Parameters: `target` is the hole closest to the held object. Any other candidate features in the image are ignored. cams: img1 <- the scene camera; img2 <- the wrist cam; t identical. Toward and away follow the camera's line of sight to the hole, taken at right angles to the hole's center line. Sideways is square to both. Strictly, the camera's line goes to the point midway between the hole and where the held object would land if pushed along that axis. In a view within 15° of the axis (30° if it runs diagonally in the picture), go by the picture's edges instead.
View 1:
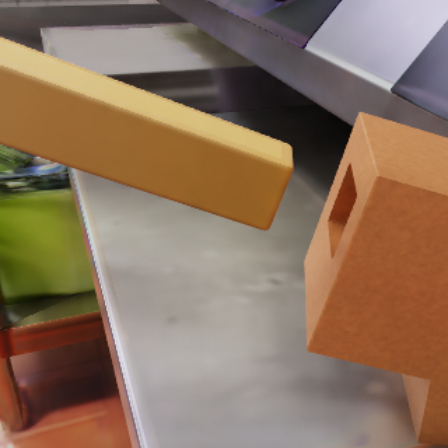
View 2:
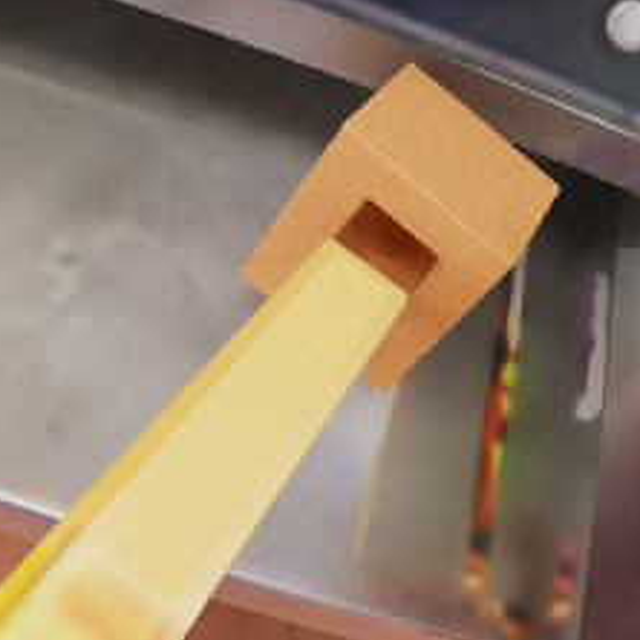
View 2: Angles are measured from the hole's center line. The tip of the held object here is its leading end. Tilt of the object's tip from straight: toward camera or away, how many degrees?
Away, 4.5°
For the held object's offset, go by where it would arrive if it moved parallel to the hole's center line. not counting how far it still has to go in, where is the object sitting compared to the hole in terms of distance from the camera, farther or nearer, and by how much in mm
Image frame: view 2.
nearer, 2 mm
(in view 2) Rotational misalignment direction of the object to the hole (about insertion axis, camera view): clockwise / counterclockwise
counterclockwise
